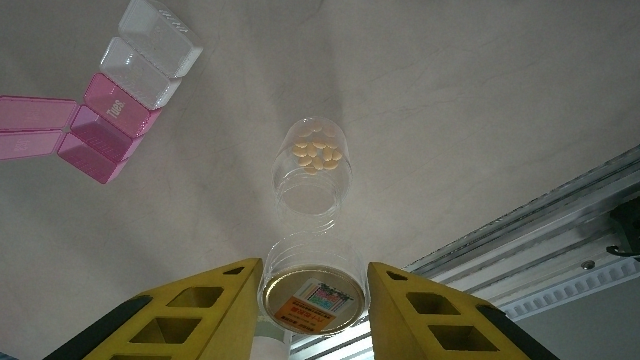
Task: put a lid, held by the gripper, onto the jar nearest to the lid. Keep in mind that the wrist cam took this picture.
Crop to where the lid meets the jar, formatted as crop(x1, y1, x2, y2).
crop(210, 170, 400, 360)
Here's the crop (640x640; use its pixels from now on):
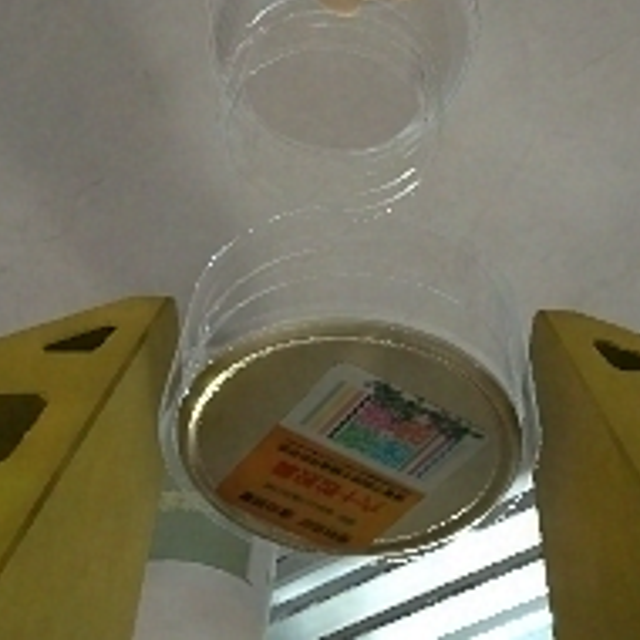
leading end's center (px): (355, 336)
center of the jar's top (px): (326, 138)
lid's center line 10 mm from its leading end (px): (350, 409)
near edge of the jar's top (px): (335, 38)
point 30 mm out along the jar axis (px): (306, 290)
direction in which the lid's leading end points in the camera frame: [0.03, -0.45, 0.89]
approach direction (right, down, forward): [0.03, -0.47, 0.88]
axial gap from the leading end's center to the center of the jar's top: 31.4 mm
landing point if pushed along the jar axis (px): (365, 170)

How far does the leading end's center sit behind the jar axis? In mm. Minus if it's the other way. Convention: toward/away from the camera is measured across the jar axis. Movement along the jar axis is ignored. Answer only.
5.2

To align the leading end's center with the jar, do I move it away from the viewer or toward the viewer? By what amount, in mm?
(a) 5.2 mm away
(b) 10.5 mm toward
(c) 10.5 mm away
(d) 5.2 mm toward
d

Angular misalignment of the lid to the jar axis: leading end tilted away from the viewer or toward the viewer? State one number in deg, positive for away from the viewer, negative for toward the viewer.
2
